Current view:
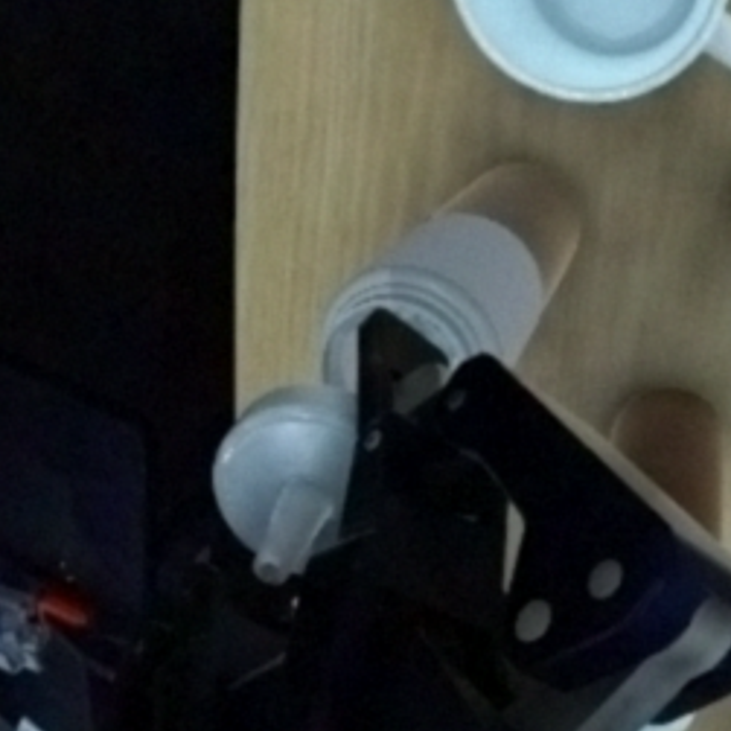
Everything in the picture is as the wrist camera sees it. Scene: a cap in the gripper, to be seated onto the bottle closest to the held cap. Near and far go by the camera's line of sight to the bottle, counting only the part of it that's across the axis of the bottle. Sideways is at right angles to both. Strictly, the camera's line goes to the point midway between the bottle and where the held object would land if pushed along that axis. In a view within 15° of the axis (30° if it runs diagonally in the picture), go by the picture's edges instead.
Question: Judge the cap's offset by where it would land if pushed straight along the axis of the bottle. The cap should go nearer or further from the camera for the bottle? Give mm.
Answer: Nearer, 3.5 mm.

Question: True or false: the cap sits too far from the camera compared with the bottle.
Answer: True

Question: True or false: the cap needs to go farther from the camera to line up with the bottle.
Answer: False

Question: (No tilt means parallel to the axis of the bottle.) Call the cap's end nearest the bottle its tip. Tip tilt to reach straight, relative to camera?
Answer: 6° toward the camera.

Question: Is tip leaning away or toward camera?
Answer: away

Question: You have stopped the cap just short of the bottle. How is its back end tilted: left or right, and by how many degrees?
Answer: Right, 7°
